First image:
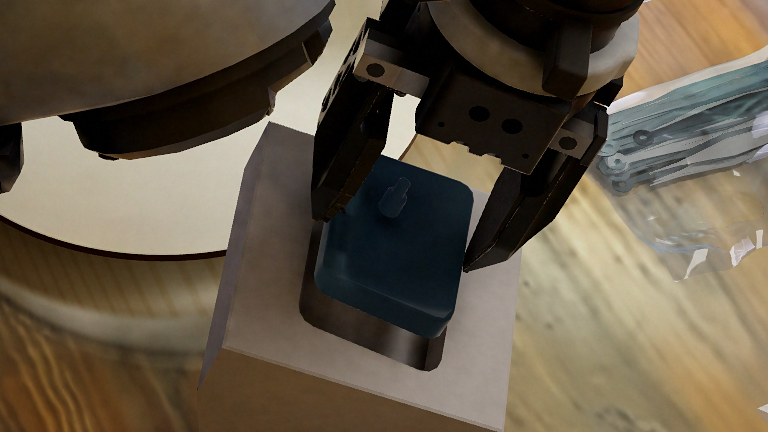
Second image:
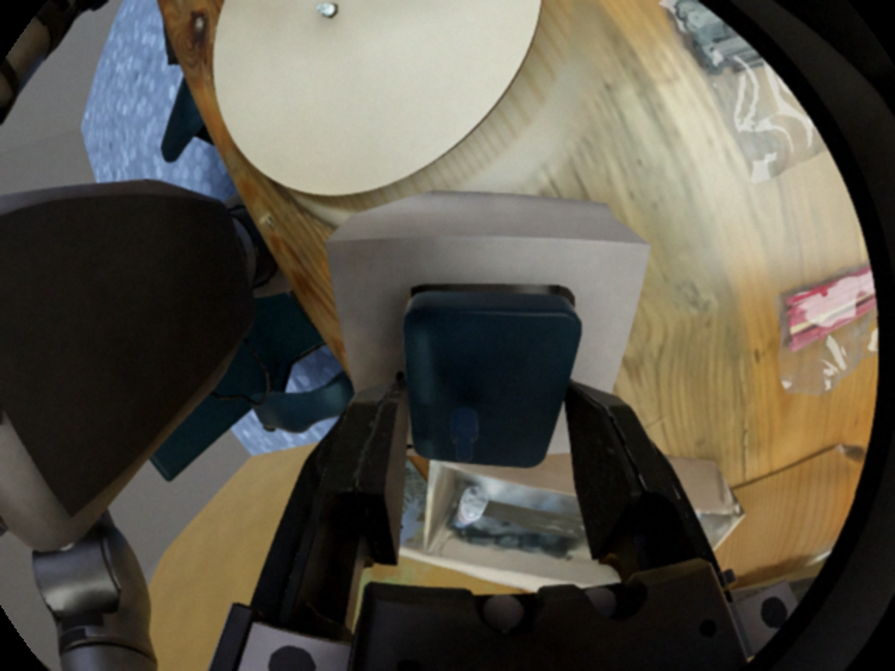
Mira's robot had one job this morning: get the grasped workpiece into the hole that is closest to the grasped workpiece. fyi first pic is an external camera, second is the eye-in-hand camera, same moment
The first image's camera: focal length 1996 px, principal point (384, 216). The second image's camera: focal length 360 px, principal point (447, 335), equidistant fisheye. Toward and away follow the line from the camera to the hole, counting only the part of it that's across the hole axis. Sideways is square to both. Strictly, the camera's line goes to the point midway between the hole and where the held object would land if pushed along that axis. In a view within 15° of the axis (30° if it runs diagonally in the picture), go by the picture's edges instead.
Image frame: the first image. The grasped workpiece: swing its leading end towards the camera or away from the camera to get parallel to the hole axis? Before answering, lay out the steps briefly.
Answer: Leading end at (389, 250)
30 mm back along its center line: (423, 196)
If it were straight, that would be at (422, 200)
The difference has a component of 3.4 px away from the camera
At about 2.43 px/mm, that's 3.4 / 2.43 = 1.4 mm
Its tail end leans asin(1.4 / 30) = 3° that way, so its leading end points towards the camera
So: Away
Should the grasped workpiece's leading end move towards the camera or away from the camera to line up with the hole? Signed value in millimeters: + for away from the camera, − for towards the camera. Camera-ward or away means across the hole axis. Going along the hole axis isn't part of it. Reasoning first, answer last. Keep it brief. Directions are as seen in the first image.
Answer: The first image: leading end at (389, 250), hole at (382, 272)
The second image: leading end at (486, 381), hole at (487, 373)
Let g be the gap along the axis, d the offset away from the first image's camera, and s the offset to the right in the first image
s ≈ -2.0 mm
In the first image it looks 7.1 mm out along the axis: 0.62 g + 0.79 d = 7.1
In the second image it looks 2.5 mm out along the axis: 0.64 g - 0.69 d + 0.35 s = 2.5
Solving: g = 8.0 mm, d = 2.7 mm
So: -2.7
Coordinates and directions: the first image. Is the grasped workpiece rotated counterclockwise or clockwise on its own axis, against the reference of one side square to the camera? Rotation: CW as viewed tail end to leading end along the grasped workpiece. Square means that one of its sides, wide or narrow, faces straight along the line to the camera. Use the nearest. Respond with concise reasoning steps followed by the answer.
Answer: Across its leading end, its midline runs from (322, 227) to (455, 272)
Square to the camera, that would run from (328, 212) to (450, 288)
So it's rolled about 17° counterclockwise
So: Counterclockwise
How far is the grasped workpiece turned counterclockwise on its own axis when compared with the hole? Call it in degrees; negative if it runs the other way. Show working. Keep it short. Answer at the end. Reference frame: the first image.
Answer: Across its leading end, its midline runs from (322, 227) to (455, 272)
Matched to the hole, that would run from (322, 229) to (455, 271)
So it's rolled about 1° clockwise
So: -1
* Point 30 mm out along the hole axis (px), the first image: (415, 222)
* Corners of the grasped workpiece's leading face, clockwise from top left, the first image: (335, 159), (464, 204), (445, 344), (308, 299)
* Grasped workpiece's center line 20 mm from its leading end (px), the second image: (490, 427)
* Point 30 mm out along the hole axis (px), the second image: (493, 443)
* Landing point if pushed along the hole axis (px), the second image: (484, 365)
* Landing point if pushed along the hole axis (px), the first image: (381, 263)
